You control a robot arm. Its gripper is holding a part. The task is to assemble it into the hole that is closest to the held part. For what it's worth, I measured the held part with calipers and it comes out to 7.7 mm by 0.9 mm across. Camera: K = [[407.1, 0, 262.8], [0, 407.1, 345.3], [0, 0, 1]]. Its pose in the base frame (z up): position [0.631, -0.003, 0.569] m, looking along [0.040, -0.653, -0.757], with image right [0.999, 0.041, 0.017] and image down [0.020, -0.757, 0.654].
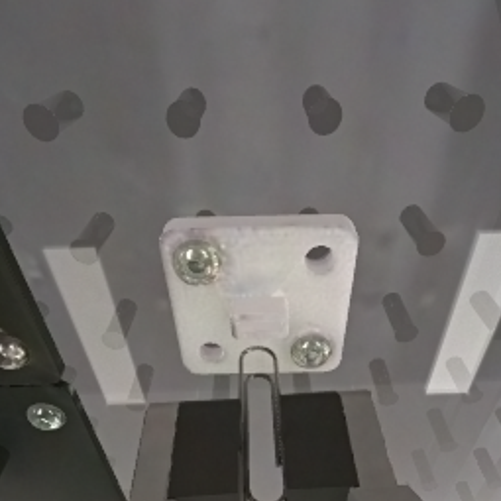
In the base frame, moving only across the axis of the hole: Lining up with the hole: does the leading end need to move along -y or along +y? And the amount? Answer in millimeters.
0.8 mm +y

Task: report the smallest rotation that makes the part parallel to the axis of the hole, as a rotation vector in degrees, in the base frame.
[-1, -1, 0]

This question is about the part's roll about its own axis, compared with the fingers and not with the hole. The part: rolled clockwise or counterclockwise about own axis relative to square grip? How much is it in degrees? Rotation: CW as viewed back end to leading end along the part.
6° clockwise

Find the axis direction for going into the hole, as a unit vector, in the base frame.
[0.00, 0.00, -1.00]

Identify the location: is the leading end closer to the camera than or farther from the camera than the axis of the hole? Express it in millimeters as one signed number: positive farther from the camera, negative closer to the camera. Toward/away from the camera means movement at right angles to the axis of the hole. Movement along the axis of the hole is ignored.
0.8

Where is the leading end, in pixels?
(257, 346)

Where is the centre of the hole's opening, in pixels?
(260, 326)

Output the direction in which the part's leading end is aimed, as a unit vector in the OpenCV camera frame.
[-0.04, -0.67, 0.74]

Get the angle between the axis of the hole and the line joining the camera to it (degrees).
38

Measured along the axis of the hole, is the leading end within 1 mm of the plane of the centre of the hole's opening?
No

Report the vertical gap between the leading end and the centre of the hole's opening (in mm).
5.6

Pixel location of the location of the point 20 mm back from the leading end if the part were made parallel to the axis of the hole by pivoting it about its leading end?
(258, 424)

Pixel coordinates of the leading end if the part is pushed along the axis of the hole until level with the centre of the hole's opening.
(257, 329)
